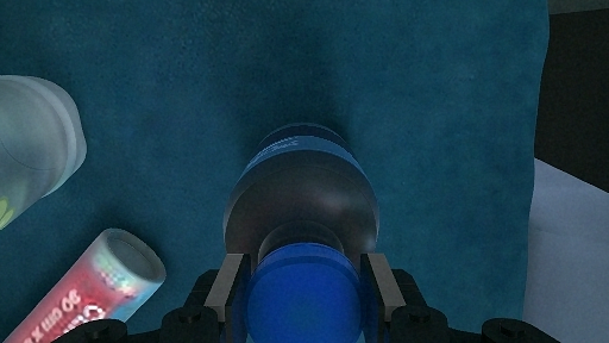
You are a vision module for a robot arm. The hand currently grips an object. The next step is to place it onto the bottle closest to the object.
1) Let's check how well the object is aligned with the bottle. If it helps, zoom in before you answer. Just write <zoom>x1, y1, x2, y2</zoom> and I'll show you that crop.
<zoom>220, 183, 380, 343</zoom>
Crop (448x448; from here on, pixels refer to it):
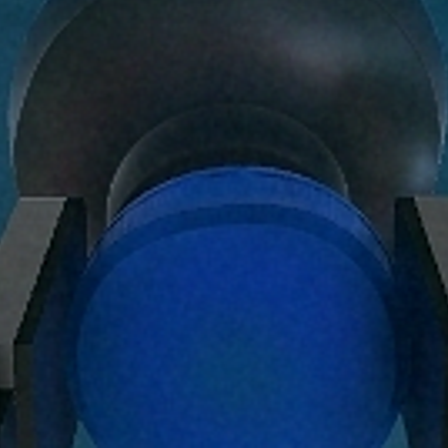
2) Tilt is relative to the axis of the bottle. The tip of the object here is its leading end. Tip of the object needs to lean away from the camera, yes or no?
No
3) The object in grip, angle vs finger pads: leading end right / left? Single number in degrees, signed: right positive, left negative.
-1
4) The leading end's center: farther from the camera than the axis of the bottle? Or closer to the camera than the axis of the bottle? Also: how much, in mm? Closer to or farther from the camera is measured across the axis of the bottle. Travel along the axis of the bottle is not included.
Farther, 2.3 mm
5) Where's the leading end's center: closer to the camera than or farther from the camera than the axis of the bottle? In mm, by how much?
Farther, 2.3 mm
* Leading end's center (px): [239, 313]
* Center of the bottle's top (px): [230, 272]
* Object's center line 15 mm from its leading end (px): [240, 364]
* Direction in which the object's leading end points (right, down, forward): [-0.01, -0.08, 1.00]
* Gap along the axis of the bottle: 5.2 mm
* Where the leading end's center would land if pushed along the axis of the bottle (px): [238, 290]
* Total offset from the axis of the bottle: 2.4 mm
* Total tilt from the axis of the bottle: 10°
